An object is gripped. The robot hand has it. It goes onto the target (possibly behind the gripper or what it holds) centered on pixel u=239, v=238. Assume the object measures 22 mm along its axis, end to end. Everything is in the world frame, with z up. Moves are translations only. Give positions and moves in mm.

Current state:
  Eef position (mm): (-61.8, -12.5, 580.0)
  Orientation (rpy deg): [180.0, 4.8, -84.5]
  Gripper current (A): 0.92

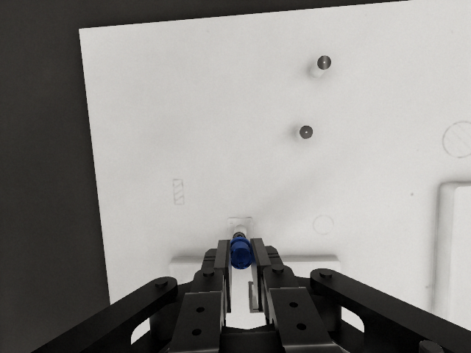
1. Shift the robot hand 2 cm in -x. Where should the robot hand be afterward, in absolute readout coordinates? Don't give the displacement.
(-81.8, -12.5, 580.0)
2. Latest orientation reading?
[180.0, 4.8, -84.5]
